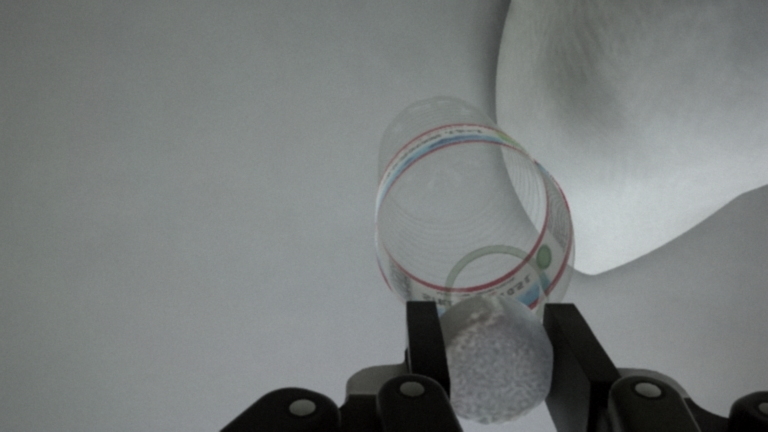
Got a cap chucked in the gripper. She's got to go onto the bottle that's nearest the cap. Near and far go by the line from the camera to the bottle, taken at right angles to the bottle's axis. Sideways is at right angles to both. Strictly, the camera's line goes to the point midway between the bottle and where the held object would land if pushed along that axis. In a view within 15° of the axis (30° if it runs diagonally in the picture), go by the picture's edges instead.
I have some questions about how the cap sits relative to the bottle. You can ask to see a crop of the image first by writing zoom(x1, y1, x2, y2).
zoom(370, 202, 600, 432)
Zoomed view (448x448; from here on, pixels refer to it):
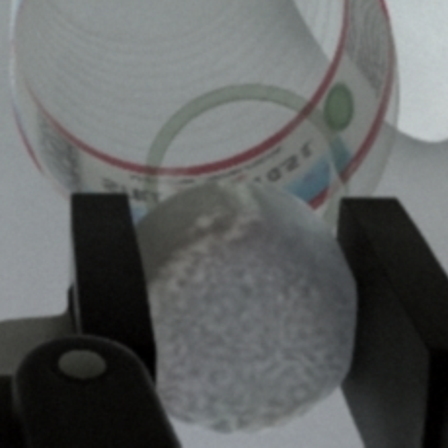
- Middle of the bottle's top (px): (259, 215)
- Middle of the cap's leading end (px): (227, 287)
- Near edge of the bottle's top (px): (232, 138)
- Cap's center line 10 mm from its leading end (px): (240, 326)
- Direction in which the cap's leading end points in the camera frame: [-0.01, -0.27, 0.96]
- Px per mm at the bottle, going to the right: 7.9
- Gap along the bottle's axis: 10.3 mm
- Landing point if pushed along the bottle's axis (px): (215, 249)
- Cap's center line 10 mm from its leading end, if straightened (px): (240, 327)

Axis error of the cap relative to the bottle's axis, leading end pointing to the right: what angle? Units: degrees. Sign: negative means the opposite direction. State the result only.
-1

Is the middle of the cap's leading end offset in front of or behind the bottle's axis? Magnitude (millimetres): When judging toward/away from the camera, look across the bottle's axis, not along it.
Behind, 2.5 mm
